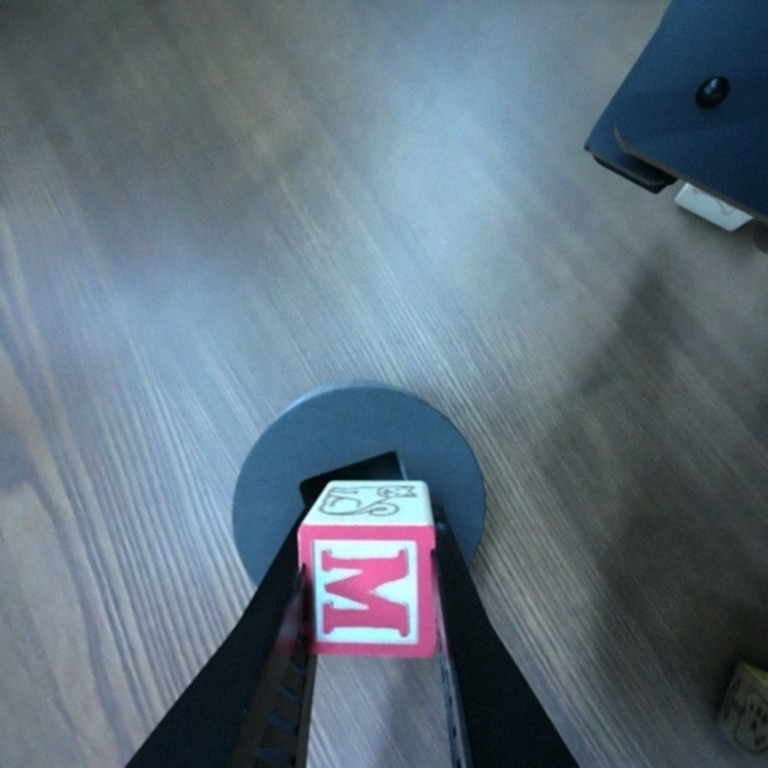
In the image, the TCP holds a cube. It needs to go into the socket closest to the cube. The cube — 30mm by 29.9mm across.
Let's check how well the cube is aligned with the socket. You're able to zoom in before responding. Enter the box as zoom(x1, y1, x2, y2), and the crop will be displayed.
zoom(230, 400, 500, 670)
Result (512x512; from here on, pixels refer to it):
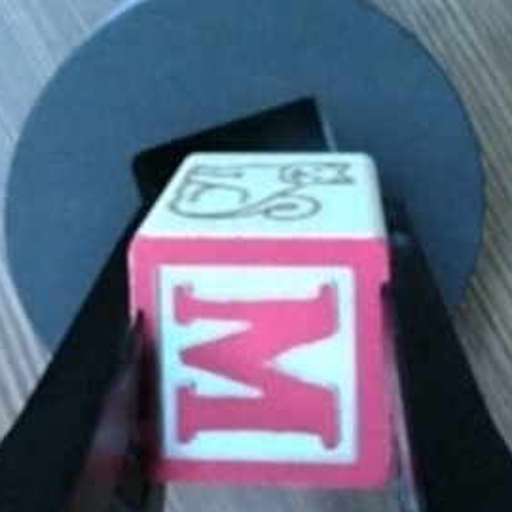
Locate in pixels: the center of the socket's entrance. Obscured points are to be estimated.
[253, 215]
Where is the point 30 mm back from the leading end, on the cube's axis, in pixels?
[260, 360]
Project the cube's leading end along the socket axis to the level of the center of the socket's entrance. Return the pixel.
[271, 204]
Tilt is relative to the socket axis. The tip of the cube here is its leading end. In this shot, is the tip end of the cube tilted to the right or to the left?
It's tilted to the right.
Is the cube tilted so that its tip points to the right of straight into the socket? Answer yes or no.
yes
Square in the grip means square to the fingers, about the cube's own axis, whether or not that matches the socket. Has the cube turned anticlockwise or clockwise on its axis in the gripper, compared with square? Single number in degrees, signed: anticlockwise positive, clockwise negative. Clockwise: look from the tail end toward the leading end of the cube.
-2
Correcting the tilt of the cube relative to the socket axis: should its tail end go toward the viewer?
no
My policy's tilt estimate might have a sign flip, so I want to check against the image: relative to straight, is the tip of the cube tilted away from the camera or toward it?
The tip is tilted away from the camera.
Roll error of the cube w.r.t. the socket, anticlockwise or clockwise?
clockwise
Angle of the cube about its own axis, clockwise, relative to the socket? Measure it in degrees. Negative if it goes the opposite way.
+16
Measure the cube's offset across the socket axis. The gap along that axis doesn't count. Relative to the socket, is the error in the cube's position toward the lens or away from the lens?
Toward the lens
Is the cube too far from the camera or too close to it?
Too close to the camera, by 1 mm.
